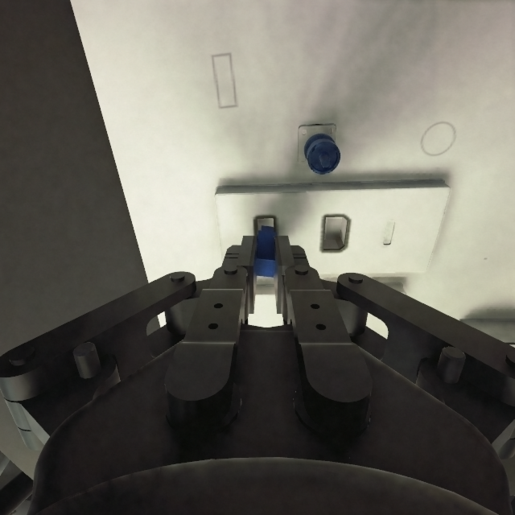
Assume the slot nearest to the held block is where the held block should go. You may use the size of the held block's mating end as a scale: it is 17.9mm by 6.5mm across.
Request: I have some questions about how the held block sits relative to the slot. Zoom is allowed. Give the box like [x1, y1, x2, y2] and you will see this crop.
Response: [200, 200, 300, 300]
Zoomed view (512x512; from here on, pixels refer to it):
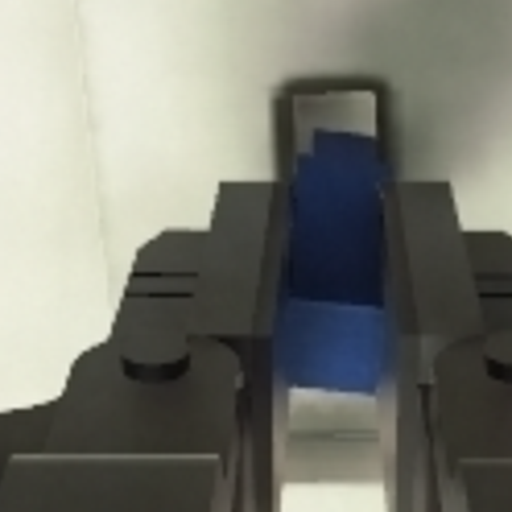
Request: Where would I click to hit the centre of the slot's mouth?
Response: (336, 180)
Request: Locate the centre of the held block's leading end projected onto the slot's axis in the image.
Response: (336, 195)
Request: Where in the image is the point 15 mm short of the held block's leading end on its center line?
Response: (335, 283)
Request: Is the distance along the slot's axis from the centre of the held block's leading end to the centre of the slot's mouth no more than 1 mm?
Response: no
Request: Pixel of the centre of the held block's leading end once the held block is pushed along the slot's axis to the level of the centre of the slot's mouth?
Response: (335, 193)
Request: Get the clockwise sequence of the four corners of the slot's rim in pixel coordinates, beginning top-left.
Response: (293, 95), (377, 94), (377, 260), (298, 260)
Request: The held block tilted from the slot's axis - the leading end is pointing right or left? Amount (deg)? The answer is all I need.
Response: 0 degrees
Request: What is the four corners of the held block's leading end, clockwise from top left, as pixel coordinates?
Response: (312, 128), (375, 133), (357, 283), (297, 278)
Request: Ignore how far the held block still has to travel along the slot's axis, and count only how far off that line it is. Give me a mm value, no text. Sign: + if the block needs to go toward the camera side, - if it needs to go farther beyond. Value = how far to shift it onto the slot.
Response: 2
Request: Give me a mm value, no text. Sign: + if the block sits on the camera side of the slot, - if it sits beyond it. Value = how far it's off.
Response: -2
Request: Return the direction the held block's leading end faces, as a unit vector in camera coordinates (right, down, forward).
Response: [0.03, -0.53, 0.85]
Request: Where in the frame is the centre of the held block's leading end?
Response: (335, 208)
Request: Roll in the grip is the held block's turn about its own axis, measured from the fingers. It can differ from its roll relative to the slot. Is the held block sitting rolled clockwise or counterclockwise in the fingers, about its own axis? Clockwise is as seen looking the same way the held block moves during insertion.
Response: clockwise
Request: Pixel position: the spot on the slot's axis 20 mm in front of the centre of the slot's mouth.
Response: (336, 281)
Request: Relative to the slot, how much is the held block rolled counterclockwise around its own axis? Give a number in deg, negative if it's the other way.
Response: -6
